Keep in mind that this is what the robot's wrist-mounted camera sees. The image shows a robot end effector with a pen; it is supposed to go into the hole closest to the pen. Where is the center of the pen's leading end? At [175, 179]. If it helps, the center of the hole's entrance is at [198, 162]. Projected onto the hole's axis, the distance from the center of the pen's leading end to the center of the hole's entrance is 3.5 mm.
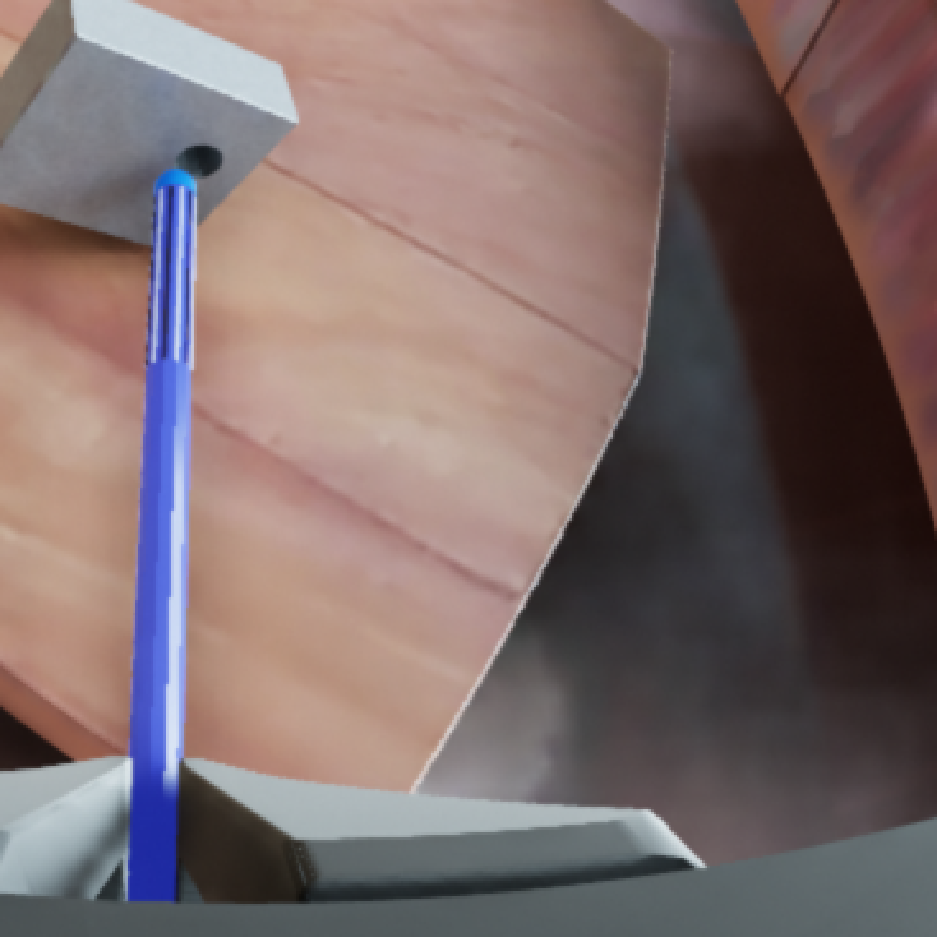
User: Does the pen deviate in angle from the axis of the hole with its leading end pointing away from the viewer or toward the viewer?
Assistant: Away

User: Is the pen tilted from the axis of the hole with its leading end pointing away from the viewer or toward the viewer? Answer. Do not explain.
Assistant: Away

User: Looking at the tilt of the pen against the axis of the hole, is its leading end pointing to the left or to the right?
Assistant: Right

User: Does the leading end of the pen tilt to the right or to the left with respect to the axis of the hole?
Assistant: Right

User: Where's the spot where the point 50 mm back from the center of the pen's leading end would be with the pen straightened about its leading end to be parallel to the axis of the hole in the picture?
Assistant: [229, 454]

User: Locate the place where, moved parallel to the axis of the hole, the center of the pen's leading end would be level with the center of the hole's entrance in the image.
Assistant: [172, 163]

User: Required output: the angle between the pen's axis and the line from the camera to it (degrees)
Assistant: 47 degrees

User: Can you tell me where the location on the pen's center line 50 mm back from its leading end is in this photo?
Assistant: [165, 453]
